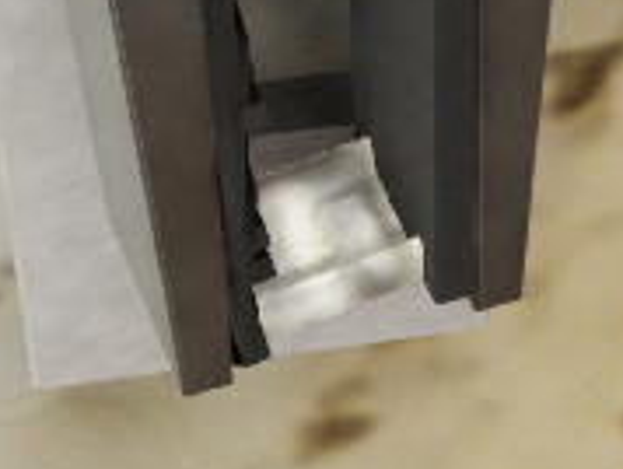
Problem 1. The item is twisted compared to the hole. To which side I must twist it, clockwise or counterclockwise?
Clockwise
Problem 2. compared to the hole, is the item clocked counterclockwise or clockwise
counterclockwise
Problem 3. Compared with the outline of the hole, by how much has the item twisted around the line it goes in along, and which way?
Anticlockwise, 9°.
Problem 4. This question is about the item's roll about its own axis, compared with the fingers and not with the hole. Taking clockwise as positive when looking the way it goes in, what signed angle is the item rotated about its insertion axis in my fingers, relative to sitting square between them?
-8°
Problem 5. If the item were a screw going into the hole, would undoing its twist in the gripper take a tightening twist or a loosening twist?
It would take a tightening twist of 8 degrees.
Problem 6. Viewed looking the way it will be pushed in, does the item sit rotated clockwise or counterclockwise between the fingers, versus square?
counterclockwise
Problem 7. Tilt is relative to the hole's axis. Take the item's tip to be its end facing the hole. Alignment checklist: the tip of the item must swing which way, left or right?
right
